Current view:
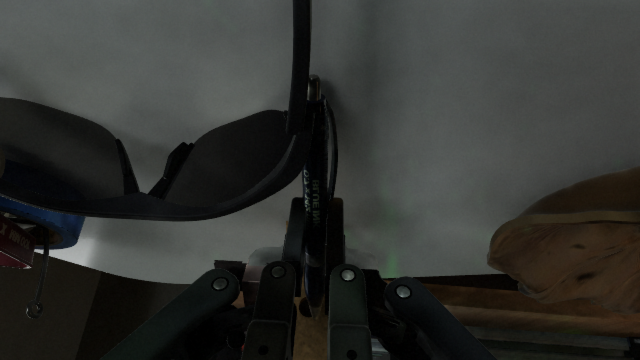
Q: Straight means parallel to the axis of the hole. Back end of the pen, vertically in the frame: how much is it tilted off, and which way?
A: 25°, up
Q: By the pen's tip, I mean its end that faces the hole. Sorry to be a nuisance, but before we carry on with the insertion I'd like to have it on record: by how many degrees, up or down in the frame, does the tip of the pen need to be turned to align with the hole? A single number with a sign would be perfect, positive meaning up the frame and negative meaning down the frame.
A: +25°
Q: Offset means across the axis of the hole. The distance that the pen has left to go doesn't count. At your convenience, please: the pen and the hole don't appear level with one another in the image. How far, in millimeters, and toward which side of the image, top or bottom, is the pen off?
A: Toward the bottom, 7 mm
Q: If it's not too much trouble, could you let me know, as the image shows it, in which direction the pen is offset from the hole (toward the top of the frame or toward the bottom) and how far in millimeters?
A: Toward the bottom of the frame, 7 mm
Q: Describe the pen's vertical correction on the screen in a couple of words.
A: Move it up
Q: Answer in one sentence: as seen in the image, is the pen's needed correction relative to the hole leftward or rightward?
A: Its needed correction is leftward.
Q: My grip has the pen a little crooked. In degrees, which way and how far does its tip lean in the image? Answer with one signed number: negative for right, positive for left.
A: -3°
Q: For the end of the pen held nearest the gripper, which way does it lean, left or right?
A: left
